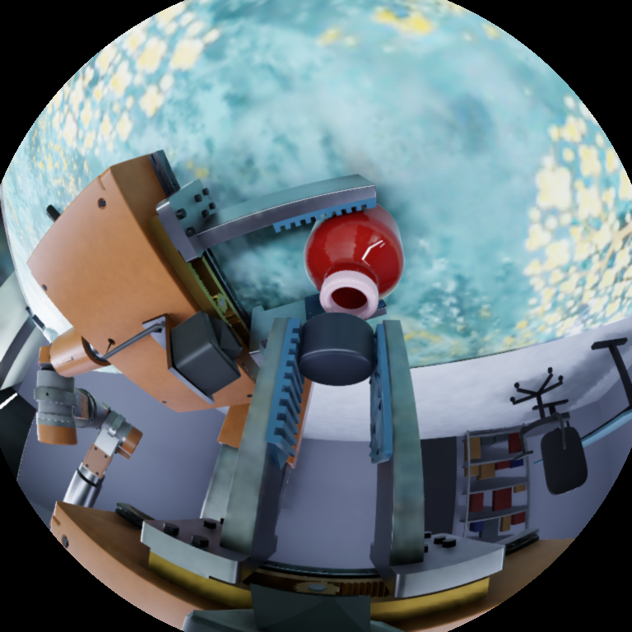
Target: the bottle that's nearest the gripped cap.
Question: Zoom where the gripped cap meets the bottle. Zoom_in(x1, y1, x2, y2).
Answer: zoom_in(250, 270, 400, 420)
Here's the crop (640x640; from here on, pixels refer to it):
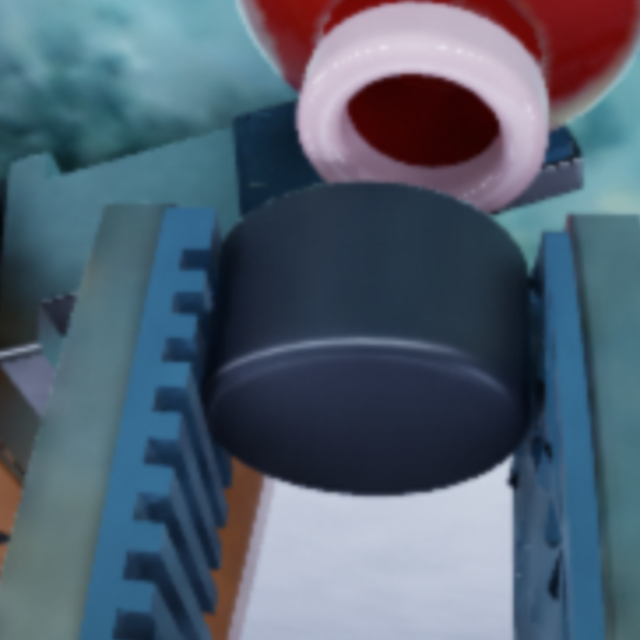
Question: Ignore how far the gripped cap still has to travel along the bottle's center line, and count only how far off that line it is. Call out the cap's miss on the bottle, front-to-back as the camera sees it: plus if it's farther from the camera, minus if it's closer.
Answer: +6 mm
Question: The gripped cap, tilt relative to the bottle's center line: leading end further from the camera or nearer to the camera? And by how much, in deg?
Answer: 1 degree nearer
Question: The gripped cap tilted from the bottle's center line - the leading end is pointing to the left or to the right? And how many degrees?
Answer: 6 degrees left
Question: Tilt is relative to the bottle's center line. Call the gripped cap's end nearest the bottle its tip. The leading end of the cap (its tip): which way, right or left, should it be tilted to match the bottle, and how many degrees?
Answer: Right, 6°
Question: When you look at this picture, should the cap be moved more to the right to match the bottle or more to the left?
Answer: right
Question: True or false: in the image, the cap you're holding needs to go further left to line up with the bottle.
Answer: False
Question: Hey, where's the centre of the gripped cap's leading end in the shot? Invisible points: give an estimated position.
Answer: (371, 283)
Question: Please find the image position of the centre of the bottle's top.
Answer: (418, 143)
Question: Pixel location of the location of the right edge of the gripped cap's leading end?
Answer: (526, 295)
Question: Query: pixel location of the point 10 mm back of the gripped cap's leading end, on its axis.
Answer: (366, 388)
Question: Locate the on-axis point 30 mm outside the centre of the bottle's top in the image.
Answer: (370, 456)
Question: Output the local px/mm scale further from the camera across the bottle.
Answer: 8.3
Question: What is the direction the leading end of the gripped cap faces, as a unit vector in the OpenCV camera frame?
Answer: [0.09, -0.76, 0.65]
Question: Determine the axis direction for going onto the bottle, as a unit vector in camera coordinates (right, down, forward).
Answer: [0.19, -0.73, 0.65]
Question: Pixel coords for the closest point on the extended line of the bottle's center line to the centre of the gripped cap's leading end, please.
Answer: (404, 243)
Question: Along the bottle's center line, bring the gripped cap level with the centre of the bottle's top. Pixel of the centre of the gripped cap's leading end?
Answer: (388, 185)
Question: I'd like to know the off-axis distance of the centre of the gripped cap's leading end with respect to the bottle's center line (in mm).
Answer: 6
